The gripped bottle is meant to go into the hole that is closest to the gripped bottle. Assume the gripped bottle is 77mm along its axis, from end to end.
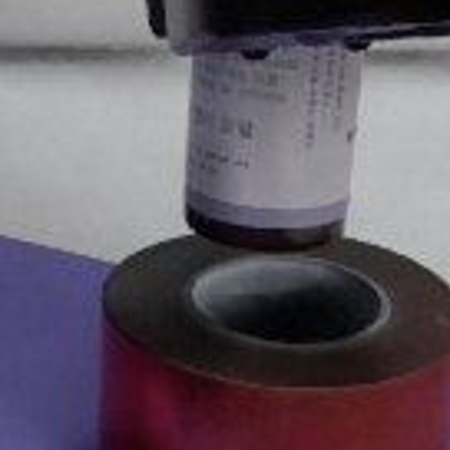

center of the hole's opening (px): (289, 298)
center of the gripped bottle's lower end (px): (264, 227)
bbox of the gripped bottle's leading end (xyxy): [183, 201, 344, 256]
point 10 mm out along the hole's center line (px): (294, 233)
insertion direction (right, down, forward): [-0.08, 0.91, 0.40]
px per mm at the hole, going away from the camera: 3.0
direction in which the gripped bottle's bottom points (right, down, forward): [-0.09, 0.94, 0.34]
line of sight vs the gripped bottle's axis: 70.7°
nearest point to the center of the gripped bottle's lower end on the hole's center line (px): (293, 245)
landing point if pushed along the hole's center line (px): (260, 279)
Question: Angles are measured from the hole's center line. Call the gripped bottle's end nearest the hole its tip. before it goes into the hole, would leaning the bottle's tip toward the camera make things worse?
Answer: yes
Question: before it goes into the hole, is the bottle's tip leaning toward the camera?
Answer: yes
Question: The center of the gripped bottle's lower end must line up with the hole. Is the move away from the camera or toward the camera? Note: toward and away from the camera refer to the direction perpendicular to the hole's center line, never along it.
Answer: toward
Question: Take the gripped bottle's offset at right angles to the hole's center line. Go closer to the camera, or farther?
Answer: Closer.
